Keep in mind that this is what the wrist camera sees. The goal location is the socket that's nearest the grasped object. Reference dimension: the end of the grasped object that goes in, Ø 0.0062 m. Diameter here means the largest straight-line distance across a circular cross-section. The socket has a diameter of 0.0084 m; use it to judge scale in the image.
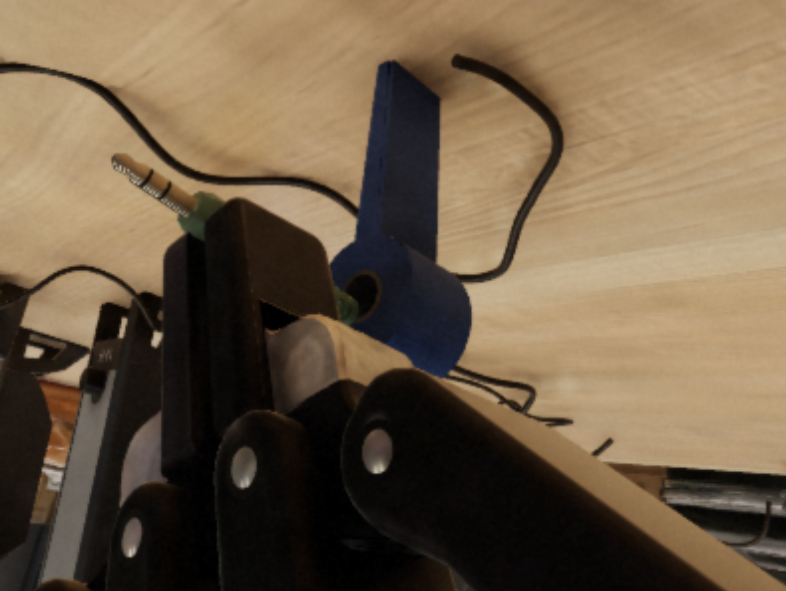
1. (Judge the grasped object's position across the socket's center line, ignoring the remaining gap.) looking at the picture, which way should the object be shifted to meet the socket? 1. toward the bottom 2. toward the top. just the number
2
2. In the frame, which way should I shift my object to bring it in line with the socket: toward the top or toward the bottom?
top
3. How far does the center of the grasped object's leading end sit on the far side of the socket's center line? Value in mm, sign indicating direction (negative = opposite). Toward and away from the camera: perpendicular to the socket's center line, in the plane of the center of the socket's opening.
-1.7
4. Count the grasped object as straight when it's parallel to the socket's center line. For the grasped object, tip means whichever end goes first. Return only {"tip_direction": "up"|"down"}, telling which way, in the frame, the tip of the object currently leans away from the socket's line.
{"tip_direction": "down"}
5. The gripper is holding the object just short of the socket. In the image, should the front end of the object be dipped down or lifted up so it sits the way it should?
up
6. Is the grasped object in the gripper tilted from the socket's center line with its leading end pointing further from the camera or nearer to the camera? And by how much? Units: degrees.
Nearer, 8°
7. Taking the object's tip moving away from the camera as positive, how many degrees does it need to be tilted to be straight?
8°
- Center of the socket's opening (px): (359, 296)
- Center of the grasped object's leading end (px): (347, 314)
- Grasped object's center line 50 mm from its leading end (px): (119, 160)
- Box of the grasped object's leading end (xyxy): [336, 299, 359, 328]
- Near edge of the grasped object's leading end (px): (356, 318)
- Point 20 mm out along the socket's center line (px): (282, 256)
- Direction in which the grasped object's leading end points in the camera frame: [0.69, 0.57, 0.45]
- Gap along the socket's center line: 2.4 mm
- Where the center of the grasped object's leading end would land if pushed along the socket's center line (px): (356, 318)
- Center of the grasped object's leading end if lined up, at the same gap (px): (351, 291)
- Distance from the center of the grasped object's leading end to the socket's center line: 4.2 mm
